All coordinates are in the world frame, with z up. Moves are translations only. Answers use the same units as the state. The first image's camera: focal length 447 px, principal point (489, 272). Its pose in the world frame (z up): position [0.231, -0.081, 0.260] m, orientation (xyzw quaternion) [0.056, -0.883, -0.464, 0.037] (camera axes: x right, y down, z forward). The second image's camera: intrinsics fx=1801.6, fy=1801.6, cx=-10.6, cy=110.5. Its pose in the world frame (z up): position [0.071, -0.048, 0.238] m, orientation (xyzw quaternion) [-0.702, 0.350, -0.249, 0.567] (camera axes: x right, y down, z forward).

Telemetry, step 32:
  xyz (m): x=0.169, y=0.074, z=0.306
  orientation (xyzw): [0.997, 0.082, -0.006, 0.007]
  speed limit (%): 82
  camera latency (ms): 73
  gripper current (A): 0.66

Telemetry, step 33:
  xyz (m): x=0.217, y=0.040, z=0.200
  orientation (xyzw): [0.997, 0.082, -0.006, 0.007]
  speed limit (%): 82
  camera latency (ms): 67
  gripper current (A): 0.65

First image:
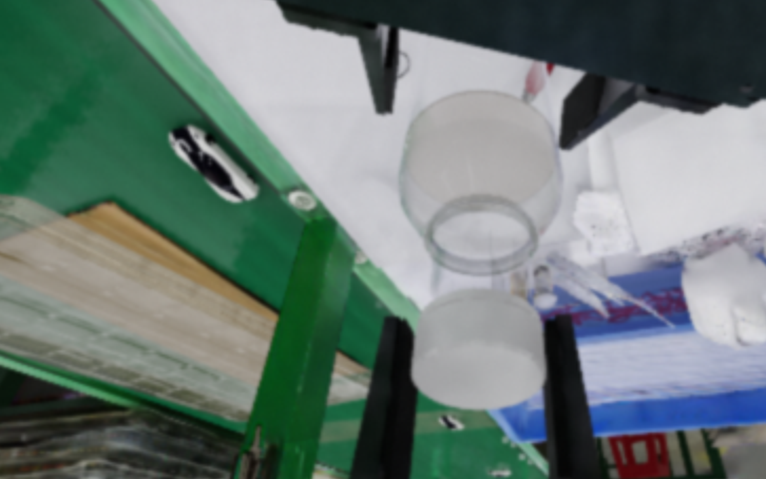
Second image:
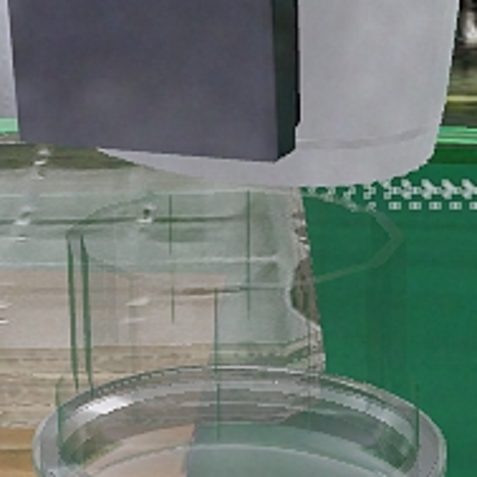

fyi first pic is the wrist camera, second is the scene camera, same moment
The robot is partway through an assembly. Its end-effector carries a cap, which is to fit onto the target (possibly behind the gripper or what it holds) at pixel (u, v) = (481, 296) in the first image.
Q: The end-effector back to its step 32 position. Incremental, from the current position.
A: x=-0.048, y=0.034, z=0.106
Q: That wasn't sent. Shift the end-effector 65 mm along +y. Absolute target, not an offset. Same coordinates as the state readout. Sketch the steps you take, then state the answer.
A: Now at x=0.217, y=0.040, z=0.200
Move by x=0.000, y=0.065, z=0.000
x: 0.217 + 0.000 = 0.217
y: 0.040 + 0.065 = 0.105
z: 0.200 + 0.000 = 0.200
Answer: x=0.217, y=0.105, z=0.200
